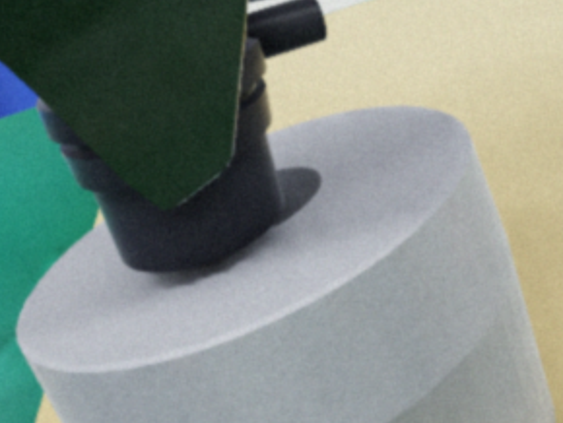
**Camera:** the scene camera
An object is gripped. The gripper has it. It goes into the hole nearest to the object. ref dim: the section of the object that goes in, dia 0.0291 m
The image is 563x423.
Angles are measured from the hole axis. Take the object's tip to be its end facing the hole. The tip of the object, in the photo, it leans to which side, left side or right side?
left

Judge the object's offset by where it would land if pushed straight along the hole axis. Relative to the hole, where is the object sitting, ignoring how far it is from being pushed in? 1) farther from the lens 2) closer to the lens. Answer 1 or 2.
2

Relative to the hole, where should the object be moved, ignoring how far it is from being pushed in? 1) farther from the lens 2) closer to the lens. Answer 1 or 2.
1

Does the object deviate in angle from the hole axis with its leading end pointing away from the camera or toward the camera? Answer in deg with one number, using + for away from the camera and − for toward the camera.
5
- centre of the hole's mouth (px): (243, 208)
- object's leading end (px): (202, 224)
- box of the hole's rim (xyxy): [166, 167, 321, 255]
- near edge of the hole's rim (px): (259, 235)
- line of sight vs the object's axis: 66°
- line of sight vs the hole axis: 71°
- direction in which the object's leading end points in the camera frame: [0.25, 0.92, 0.30]
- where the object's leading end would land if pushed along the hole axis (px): (211, 241)
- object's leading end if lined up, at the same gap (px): (236, 191)
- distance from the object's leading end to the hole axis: 11.1 mm
